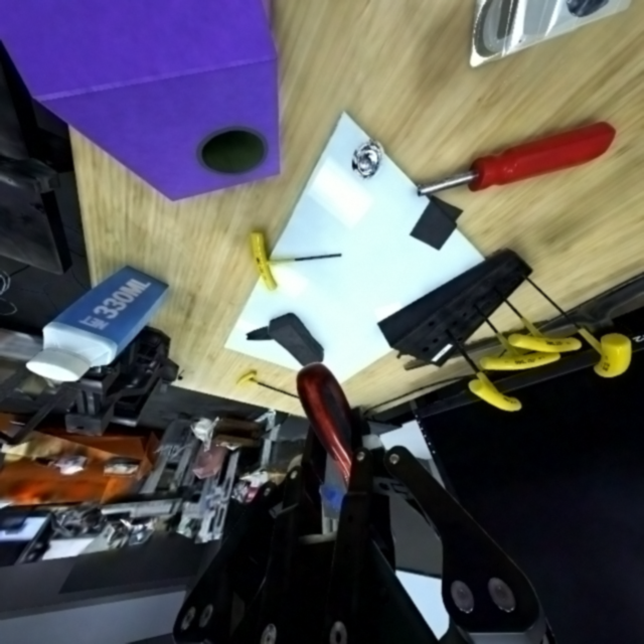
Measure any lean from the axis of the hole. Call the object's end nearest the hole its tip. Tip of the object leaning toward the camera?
No
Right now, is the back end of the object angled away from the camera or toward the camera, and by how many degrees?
Toward the camera, 10 degrees
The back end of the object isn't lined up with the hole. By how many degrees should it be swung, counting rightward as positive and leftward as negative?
-5°
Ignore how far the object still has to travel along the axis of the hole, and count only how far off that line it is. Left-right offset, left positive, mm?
2.8 mm
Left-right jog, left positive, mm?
-2.8 mm
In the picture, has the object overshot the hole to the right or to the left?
It has overshot to the left.
